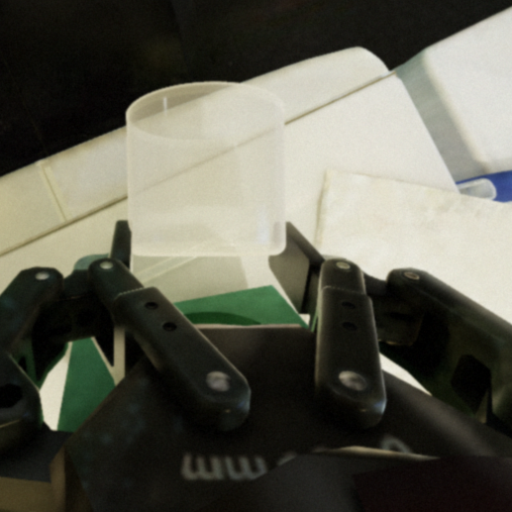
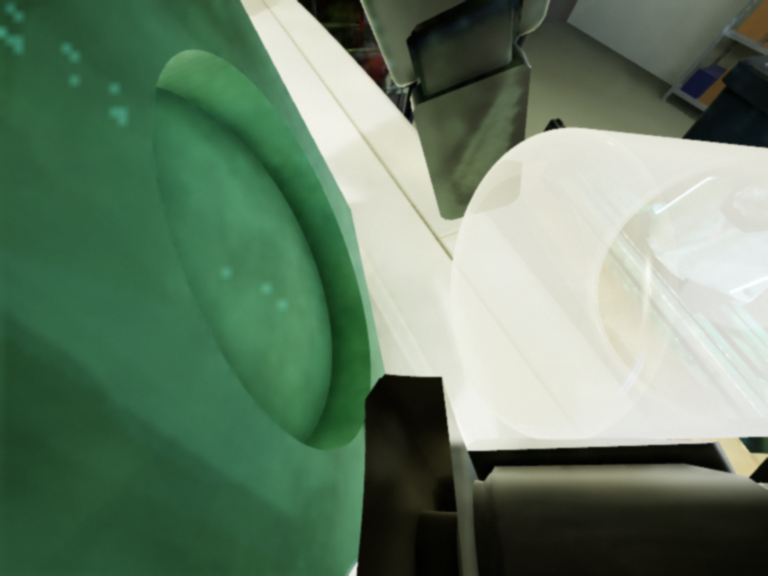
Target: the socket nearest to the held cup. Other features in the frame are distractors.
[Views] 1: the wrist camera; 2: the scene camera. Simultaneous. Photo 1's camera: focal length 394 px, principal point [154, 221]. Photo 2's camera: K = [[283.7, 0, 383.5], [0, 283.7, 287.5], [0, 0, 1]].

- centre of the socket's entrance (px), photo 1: [199, 357]
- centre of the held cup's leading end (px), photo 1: [205, 255]
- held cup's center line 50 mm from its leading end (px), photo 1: [203, 134]
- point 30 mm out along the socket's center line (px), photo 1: [190, 288]
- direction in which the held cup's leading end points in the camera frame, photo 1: [0.00, 0.99, -0.10]
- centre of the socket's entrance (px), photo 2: [315, 259]
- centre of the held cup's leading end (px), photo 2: [498, 284]
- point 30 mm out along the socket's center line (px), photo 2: [462, 212]
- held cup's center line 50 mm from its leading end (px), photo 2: [684, 291]
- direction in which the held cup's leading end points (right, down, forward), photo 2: [-0.99, -0.03, -0.15]
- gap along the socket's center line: 35.0 mm
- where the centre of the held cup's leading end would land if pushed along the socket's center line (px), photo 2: [350, 327]
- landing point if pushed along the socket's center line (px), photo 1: [214, 330]

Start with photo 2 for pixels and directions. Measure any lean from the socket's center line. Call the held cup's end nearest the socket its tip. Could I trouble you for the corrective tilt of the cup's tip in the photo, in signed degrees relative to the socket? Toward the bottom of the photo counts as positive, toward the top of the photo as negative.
+19°

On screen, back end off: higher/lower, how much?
Lower, 19°

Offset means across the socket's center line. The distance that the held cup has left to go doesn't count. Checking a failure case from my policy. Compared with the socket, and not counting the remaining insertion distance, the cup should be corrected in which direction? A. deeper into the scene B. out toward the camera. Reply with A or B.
B

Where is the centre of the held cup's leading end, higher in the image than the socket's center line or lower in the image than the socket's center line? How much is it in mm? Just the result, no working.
lower, 16.2 mm

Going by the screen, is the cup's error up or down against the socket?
The error is down on the screen.

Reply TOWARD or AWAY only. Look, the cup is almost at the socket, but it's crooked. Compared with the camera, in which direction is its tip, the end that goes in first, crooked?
TOWARD

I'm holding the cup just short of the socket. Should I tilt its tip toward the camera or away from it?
Away from the camera.

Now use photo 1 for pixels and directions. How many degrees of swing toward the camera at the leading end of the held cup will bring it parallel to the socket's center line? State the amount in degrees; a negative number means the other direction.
-24

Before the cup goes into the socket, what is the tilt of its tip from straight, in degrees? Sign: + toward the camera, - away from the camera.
+24°

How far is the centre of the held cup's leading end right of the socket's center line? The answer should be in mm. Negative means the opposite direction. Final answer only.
+7.4

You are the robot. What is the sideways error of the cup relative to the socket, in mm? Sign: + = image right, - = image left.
+7.4 mm
